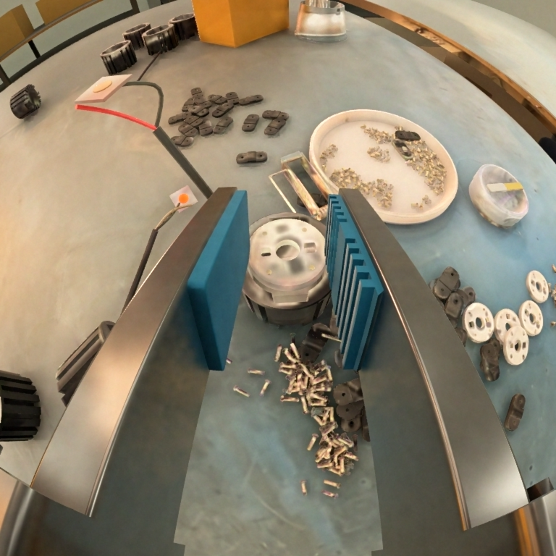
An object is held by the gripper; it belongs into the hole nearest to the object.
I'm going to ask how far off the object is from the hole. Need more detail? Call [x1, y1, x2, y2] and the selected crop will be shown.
[190, 160, 450, 420]
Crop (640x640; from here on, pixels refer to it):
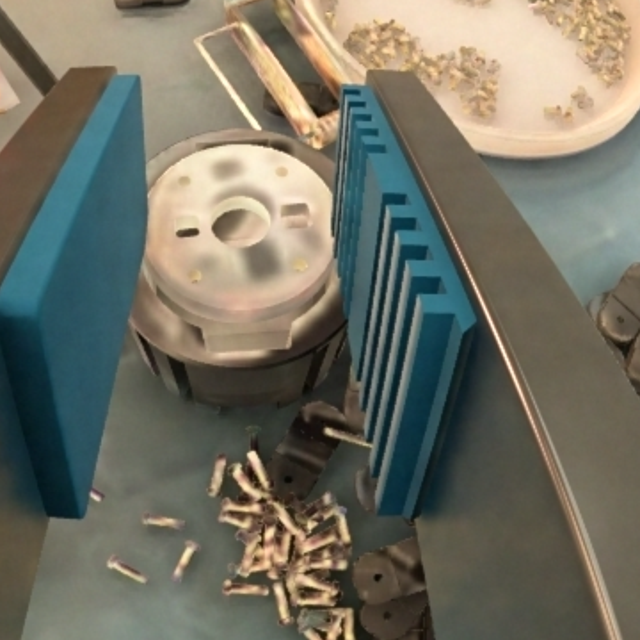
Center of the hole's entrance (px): [239, 238]
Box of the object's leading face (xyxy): [141, 155, 337, 323]
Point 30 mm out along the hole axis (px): [238, 146]
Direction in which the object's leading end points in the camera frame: [0.03, 0.47, 0.88]
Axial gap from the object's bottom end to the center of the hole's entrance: 0.036 m
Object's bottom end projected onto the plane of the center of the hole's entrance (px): [241, 325]

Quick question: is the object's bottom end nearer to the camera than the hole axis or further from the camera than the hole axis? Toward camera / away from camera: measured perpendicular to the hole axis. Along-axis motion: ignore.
Nearer

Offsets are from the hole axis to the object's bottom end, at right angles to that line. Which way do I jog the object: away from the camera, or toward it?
away

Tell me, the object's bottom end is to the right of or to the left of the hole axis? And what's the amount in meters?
0.000 m

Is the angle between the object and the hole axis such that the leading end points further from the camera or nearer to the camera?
Nearer
